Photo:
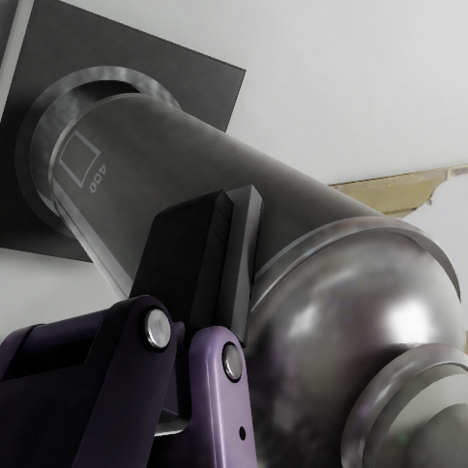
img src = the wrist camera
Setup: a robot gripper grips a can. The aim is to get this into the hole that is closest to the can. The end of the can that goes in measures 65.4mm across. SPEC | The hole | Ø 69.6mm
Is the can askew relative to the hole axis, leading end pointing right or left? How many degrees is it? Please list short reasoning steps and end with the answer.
Leading end at (130, 172)
50 mm back along its center line: (178, 215)
If it were straight, that would be at (172, 208)
The difference has a component of 5.9 px right
At about 2.81 px/mm, that's 5.9 / 2.81 = 2.1 mm
Its tail end leans asin(2.1 / 50) = 2° that way, so its leading end points left
So: Left, 2°
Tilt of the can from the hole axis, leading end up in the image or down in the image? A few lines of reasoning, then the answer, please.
Leading end at (130, 172)
50 mm back along its center line: (178, 215)
If it were straight, that would be at (172, 208)
The difference has a component of 8.6 px down in the image
At about 2.8 px/mm, that's 8.6 / 2.8 = 3.1 mm
Its tail end leans asin(3.1 / 50) = 4° that way, so its leading end points up in the image
So: Up
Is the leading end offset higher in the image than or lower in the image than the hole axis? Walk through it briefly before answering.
Leading end at (130, 172), hole at (108, 157)
Gap along the axis ≈ 33.5 mm
Pushed straight in, it lands at (108, 155)
Its miss has a component of 1.8 px up in the image
Scale that way ≈ 2.14 px/mm
Offset = 1.8 / 2.14 = 0.8 mm
So: Higher
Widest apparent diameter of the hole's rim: 154 px
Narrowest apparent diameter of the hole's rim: 146 px
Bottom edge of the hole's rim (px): (112, 229)
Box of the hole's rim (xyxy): [29, 79, 180, 229]
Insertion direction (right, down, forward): [-0.42, -0.26, 0.87]
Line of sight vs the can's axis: 26°
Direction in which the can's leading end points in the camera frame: [-0.46, -0.31, 0.83]
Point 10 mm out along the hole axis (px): (114, 162)
